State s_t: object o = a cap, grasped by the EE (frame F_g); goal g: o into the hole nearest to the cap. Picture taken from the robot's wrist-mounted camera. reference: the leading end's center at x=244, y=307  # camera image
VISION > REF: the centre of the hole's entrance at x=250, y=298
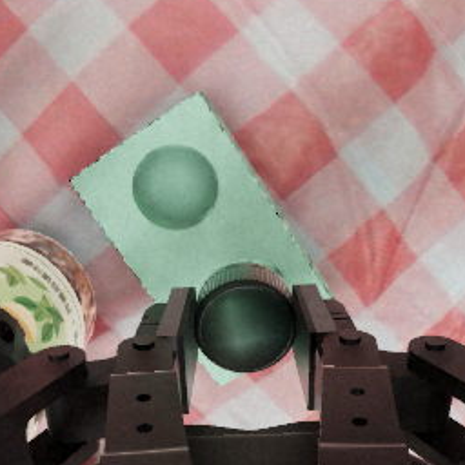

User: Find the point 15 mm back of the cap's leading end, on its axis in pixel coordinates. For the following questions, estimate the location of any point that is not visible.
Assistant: x=245, y=326
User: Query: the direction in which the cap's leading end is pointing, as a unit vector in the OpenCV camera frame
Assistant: [-0.01, -0.19, 0.98]
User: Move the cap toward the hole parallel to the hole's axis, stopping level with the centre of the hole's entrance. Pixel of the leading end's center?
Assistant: x=244, y=274
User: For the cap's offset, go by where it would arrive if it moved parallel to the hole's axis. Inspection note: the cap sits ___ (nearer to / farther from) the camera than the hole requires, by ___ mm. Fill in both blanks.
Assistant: Nearer to, 9.3 mm
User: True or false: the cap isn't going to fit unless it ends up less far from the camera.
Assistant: False
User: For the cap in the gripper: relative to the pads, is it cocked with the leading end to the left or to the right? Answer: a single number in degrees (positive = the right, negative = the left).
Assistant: 0
